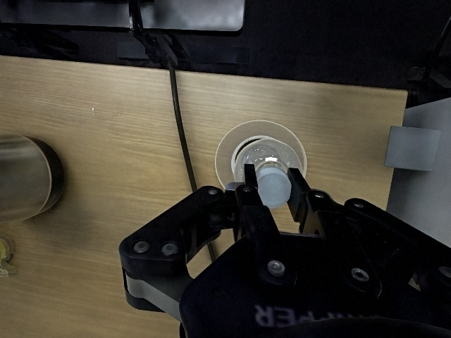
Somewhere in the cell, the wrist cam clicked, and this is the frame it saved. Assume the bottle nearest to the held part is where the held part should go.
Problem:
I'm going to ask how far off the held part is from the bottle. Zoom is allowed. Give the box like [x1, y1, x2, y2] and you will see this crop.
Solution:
[210, 140, 310, 240]
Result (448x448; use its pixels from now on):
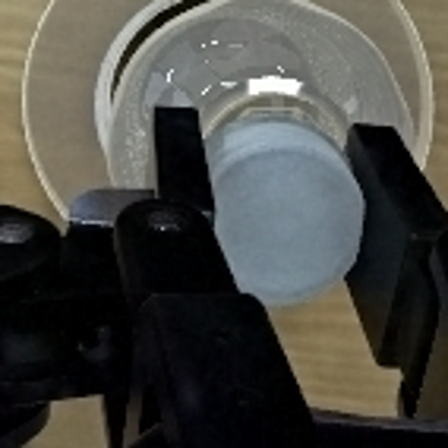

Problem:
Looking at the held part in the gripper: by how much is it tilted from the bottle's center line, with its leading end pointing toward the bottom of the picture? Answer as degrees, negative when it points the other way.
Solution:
-10

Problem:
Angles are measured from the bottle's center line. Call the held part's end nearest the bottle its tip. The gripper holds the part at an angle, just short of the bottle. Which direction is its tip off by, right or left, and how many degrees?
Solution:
Left, 5 degrees

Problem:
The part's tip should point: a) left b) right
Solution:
b

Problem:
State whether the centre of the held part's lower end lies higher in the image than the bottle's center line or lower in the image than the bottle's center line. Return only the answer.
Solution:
Lower

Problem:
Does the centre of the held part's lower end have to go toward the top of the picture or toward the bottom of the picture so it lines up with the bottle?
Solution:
Up
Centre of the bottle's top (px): [277, 172]
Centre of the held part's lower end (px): [265, 201]
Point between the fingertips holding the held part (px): [262, 169]
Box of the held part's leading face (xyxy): [175, 113, 356, 284]
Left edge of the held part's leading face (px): [175, 201]
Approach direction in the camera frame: [0.11, -0.08, 0.99]

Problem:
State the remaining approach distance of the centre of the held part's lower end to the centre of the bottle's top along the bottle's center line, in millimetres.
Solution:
Hard to tell from nearly end-on: probably 0 to 16 mm. A side view would settle it.
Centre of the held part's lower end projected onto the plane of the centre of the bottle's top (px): [262, 196]
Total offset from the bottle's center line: 4.6 mm
